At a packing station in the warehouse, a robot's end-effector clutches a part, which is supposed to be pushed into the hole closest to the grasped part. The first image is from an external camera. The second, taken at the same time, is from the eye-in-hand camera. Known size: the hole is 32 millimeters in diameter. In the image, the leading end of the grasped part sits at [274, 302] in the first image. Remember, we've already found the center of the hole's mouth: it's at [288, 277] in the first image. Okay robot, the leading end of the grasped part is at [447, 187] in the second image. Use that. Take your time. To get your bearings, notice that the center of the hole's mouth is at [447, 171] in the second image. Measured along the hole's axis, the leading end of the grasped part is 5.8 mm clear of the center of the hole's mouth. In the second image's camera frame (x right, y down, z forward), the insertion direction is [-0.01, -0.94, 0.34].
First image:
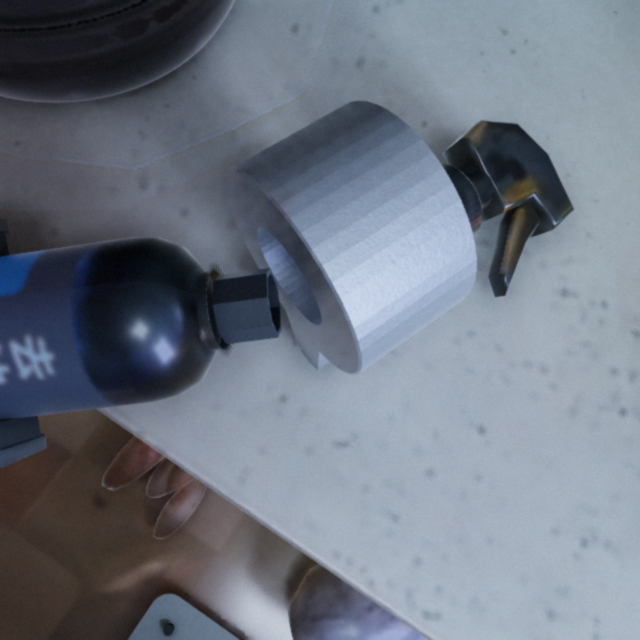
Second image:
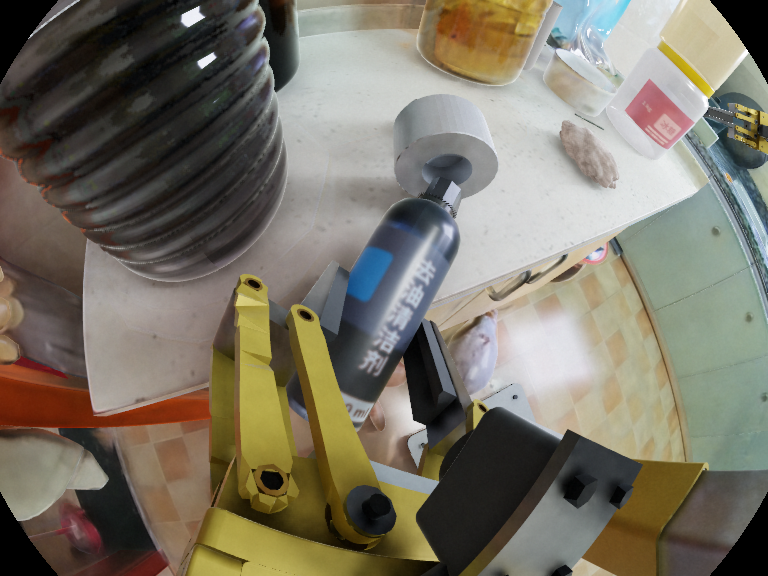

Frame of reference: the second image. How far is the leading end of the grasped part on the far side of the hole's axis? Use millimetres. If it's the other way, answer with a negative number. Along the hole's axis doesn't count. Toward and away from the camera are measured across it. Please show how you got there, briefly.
The second image: leading end at [447, 187], hole at [447, 171]
The first image: leading end at [274, 302], hole at [288, 277]
Let g be the gap along the axis, d the offset away from the second image's camera, and s the offset to the right in the second image
s ≈ -1.9 mm
In the second image it looks 10.3 mm out along the axis: 0.75 g + 0.66 d = 10.3
In the first image it looks 7.5 mm out along the axis: 0.98 g + 0.17 d - 0.13 s = 7.5
Solving: g = 5.8 mm, d = 9.0 mm
=> 9.0
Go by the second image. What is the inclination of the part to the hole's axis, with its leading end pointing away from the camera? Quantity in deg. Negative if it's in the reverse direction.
-1
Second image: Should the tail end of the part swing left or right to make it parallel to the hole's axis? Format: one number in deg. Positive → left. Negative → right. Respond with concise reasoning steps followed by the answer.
Leading end at [447, 187]
50 mm back along its center line: [410, 252]
If it were straight, that would be at [456, 257]
The difference has a component of 45.6 px left
At about 1.74 px/mm, that's 45.6 / 1.74 = 26.2 mm
Its tail end leans asin(26.2 / 50) = 32° that way, so its leading end points right
=> -32
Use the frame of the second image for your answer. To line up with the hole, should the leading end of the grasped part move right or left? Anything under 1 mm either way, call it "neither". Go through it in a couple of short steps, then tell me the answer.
Leading end at [447, 187], hole at [447, 171]
Gap along the axis ≈ 5.8 mm
Pushed straight in, it lands at [445, 180]
Its miss has a component of 2.9 px left
Scale that way ≈ 1.56 px/mm
Offset = 2.9 / 1.56 = 1.9 mm
=> Right
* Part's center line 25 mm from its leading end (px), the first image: [192, 313]
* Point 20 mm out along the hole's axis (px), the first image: [228, 315]
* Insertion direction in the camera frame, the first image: [0.81, -0.54, 0.22]
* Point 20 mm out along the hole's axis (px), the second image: [451, 196]
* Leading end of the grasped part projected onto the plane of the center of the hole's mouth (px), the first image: [290, 292]
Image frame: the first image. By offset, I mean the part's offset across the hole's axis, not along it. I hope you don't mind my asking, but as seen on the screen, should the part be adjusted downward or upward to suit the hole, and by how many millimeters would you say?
Upward, 3.8 mm
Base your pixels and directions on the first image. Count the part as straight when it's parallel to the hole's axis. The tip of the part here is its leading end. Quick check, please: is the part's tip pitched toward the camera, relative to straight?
Yes
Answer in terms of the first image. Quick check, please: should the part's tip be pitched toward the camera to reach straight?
No
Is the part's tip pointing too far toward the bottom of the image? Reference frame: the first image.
Yes
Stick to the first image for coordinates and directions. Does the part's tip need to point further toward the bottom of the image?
No
